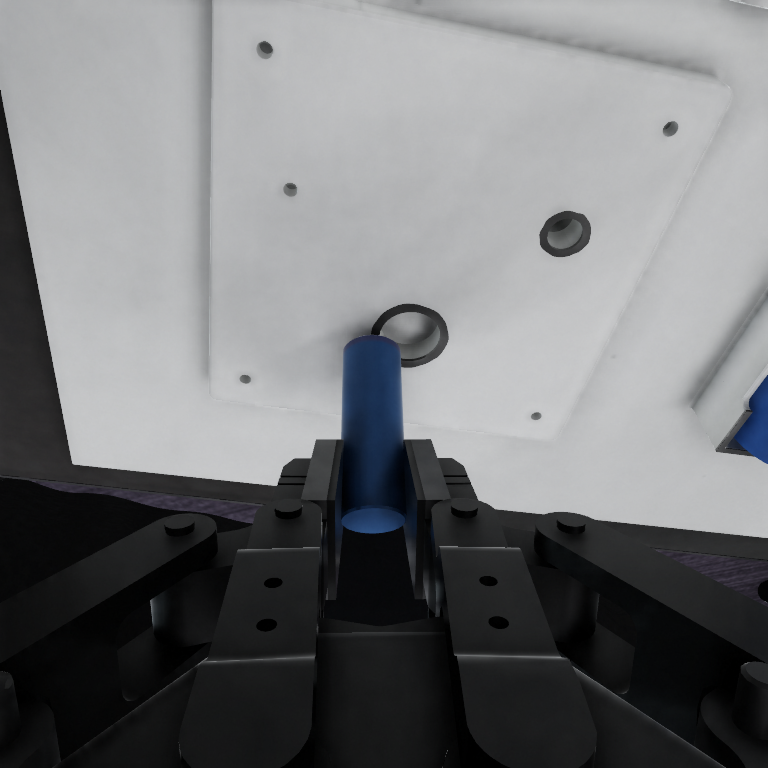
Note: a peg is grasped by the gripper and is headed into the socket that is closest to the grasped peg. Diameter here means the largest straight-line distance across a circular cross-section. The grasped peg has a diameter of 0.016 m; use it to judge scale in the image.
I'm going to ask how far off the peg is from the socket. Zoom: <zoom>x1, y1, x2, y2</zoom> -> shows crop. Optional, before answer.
<zoom>220, 250, 550, 580</zoom>
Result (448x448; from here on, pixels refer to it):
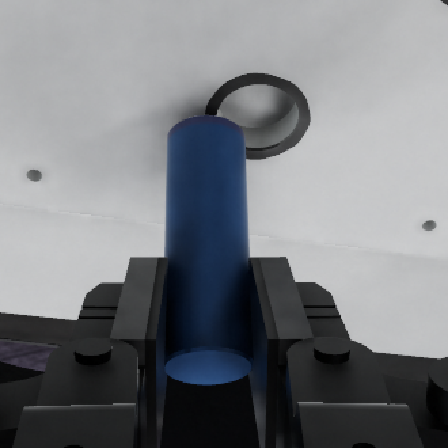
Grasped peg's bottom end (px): (206, 137)
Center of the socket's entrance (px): (257, 118)
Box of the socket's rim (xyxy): [216, 84, 298, 150]
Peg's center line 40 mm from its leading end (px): (207, 316)
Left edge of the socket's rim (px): (216, 120)
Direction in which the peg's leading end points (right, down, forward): [-0.02, -0.83, 0.56]
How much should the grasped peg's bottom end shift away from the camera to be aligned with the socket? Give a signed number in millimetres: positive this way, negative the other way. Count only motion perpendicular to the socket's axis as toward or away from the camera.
-1.4
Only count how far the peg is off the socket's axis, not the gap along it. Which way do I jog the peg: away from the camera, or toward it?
toward
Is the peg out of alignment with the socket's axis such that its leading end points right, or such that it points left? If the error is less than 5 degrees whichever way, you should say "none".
none
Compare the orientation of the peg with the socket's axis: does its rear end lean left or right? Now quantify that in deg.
0 degrees
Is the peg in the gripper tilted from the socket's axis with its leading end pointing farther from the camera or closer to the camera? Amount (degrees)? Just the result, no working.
Closer, 15 degrees
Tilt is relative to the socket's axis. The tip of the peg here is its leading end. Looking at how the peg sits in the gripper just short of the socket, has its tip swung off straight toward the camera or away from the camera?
Its tip has swung 15° toward the camera.
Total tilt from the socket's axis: 15 degrees
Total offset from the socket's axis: 10.9 mm
